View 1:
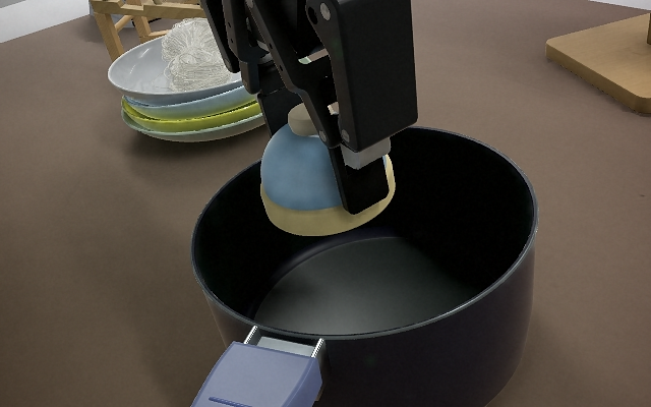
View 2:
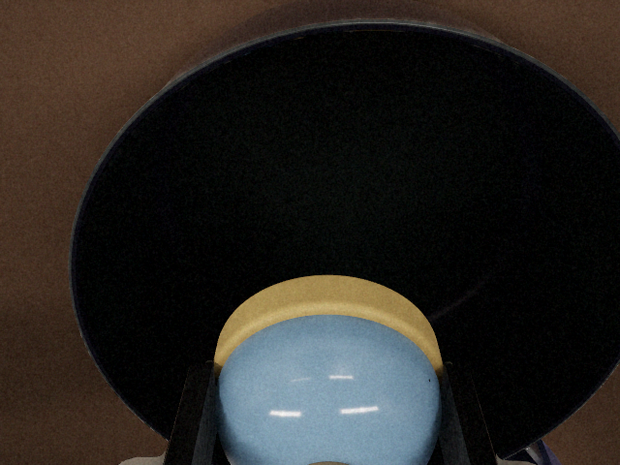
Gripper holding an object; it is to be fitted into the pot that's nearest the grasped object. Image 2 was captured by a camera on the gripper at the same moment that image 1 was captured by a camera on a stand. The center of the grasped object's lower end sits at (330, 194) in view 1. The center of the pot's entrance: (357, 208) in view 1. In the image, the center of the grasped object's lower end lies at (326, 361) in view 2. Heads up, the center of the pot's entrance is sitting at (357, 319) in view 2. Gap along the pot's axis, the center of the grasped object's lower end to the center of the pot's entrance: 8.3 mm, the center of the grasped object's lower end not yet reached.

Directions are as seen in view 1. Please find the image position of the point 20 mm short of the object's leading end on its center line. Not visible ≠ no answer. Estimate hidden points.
(321, 160)

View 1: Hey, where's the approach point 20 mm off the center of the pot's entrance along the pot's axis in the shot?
(351, 174)

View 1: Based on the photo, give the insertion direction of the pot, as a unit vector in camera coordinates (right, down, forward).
[0.17, 0.81, 0.56]

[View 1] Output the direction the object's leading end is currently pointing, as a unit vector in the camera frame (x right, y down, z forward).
[0.20, 0.80, 0.57]

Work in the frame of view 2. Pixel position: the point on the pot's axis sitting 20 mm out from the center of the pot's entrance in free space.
(362, 367)

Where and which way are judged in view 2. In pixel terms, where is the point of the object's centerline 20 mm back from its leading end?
(327, 417)

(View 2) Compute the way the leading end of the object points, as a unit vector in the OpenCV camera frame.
[0.02, -0.54, 0.84]

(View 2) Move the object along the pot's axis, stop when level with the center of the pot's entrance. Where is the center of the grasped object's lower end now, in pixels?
(326, 341)

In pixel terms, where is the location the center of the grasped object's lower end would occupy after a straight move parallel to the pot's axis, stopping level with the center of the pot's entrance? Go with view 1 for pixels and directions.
(332, 208)

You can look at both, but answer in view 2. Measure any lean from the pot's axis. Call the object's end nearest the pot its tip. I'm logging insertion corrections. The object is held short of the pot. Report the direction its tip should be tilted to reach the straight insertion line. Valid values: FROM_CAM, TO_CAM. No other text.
FROM_CAM

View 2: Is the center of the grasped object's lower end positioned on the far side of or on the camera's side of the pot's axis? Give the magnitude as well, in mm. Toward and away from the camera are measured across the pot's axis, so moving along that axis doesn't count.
8 mm to the far side

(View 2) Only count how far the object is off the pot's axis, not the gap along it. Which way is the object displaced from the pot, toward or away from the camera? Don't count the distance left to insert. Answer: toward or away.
away

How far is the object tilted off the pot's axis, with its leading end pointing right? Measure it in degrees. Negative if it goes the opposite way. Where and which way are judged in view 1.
2
